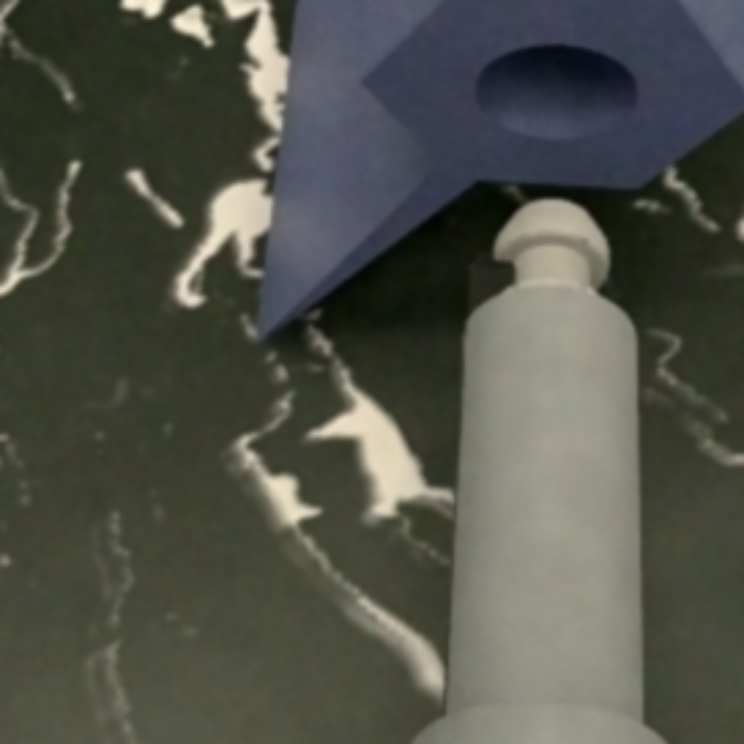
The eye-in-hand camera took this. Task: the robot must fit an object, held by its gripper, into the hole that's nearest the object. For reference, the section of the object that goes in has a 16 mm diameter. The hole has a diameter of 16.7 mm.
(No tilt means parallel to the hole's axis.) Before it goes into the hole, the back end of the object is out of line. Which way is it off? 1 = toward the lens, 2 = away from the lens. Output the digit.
1
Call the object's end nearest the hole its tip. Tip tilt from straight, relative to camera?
10° away from the camera.
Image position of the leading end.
(551, 224)
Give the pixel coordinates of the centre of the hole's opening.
(556, 93)
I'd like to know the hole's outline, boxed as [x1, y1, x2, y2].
[474, 44, 638, 138]
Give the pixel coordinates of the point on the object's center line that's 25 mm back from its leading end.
(547, 435)
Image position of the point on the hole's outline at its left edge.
(474, 90)
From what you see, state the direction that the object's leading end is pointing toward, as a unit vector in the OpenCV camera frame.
[0.05, -0.74, 0.67]
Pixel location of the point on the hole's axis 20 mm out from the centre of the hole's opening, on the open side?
(550, 263)
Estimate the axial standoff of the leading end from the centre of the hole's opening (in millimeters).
15.4 mm
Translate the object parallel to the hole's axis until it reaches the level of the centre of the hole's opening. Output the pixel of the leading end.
(556, 94)
